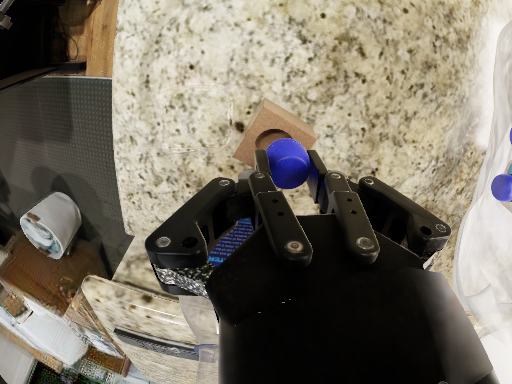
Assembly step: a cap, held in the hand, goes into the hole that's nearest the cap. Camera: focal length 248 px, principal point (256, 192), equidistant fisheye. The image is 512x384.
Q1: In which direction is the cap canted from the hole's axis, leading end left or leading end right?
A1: Left

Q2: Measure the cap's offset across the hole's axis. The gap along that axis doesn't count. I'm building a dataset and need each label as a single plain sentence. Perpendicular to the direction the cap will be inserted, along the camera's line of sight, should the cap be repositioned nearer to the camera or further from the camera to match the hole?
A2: It should be repositioned further from the camera.

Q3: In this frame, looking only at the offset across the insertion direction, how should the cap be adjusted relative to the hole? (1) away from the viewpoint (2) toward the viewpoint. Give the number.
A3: 1

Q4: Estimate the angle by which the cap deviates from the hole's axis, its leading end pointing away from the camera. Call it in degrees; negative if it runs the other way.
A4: -5
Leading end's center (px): (284, 155)
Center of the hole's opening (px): (274, 148)
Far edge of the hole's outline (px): (275, 166)
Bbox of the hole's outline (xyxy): [254, 128, 295, 166]
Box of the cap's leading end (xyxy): [264, 137, 305, 172]
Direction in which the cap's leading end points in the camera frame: [-0.03, -0.63, 0.78]
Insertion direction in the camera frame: [0.06, -0.56, 0.83]
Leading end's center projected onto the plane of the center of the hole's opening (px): (283, 145)
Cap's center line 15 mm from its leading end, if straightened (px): (285, 165)
